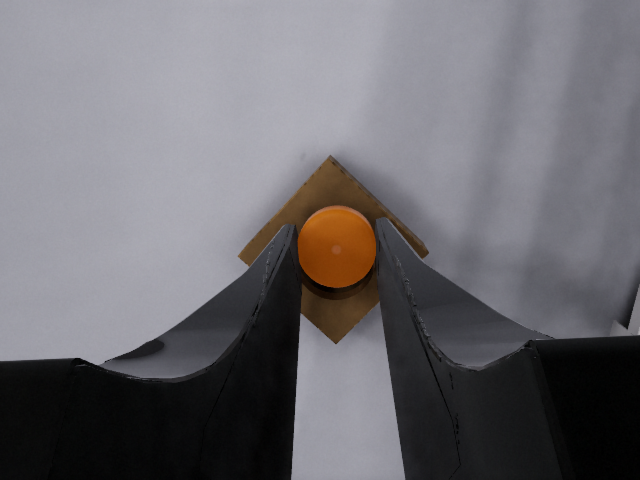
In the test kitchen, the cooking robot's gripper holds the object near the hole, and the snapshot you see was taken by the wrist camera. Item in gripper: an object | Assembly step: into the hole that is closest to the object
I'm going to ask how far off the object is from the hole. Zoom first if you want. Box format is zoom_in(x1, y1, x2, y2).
zoom_in(210, 130, 440, 360)
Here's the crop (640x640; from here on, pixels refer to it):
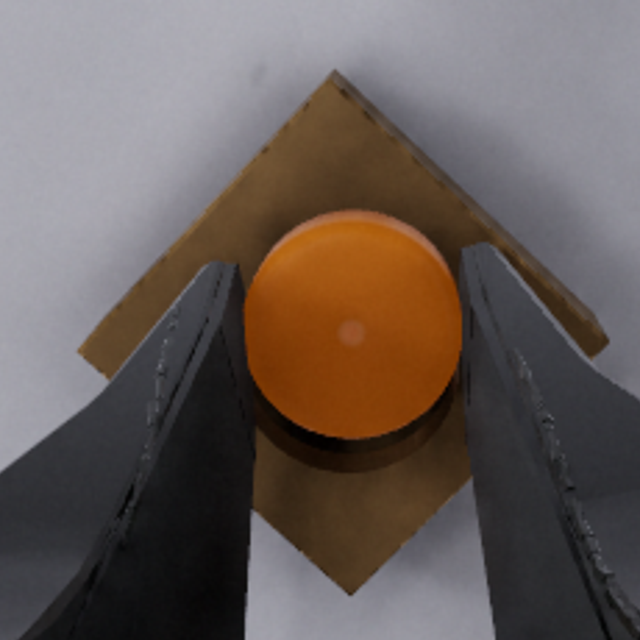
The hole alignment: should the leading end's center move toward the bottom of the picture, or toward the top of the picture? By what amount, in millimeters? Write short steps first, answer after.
Leading end at [354, 315], hole at [348, 367]
Gap along the axis ≈ 4.7 mm
Pushed straight in, it lands at [355, 305]
Its miss has a component of 62.5 px toward the top of the picture
Scale that way ≈ 9.43 px/mm
Offset = 62.5 / 9.43 = 6.6 mm
Final answer: Down, 6.6 mm
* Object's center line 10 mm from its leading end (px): [351, 331]
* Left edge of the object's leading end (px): [249, 313]
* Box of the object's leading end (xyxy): [249, 210, 460, 418]
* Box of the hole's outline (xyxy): [237, 258, 459, 472]
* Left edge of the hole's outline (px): [237, 366]
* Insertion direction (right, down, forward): [0.05, -0.22, 0.98]
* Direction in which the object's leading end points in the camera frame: [0.06, -0.15, 0.99]
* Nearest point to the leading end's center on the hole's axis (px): [346, 379]
